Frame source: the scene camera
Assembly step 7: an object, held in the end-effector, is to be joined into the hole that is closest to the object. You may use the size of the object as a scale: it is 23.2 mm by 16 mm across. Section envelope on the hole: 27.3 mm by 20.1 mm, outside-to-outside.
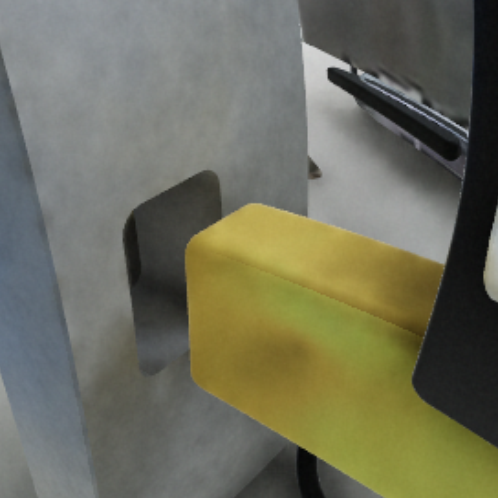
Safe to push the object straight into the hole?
Yes. It's lined up and straight, so slide it straight in.
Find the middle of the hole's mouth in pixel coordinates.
(181, 275)
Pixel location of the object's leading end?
(217, 291)
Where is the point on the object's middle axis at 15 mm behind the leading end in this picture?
(311, 332)
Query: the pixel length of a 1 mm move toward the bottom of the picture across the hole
7.1
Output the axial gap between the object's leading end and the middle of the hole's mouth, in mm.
6.3 mm
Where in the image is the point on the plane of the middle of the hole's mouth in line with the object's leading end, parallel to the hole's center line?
(182, 276)
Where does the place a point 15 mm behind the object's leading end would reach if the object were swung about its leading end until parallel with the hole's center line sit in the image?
(311, 334)
